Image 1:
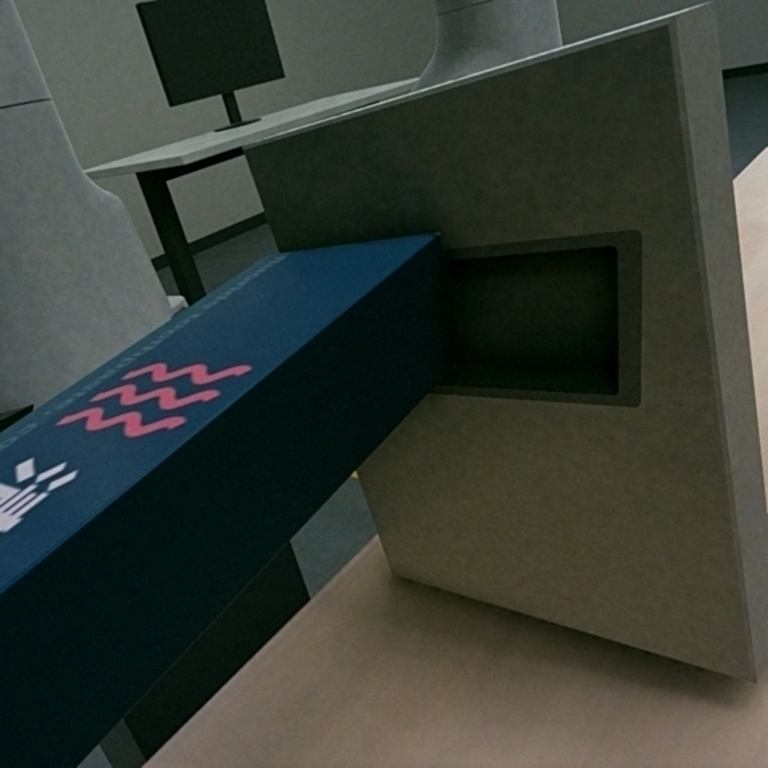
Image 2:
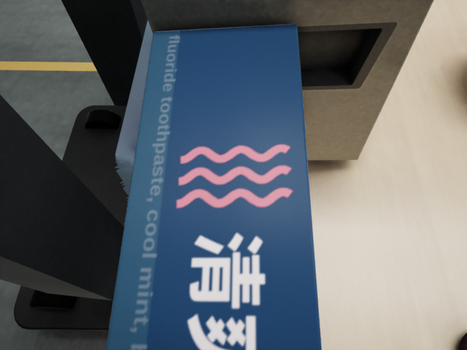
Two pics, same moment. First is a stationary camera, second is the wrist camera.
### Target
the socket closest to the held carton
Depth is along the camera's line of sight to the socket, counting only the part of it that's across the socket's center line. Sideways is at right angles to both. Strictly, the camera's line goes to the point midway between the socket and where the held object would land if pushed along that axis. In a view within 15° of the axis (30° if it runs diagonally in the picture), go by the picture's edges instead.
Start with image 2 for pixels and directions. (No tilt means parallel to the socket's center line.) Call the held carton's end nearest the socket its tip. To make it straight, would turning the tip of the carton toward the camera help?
No
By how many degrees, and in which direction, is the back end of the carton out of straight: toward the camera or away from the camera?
5°, away from the camera
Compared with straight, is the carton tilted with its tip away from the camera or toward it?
It's tilted with its tip toward the camera.
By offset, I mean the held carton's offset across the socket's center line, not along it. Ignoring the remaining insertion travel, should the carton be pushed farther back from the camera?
Yes.
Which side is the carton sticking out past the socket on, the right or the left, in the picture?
left
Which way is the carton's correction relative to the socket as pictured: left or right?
Right
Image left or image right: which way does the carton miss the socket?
Image left
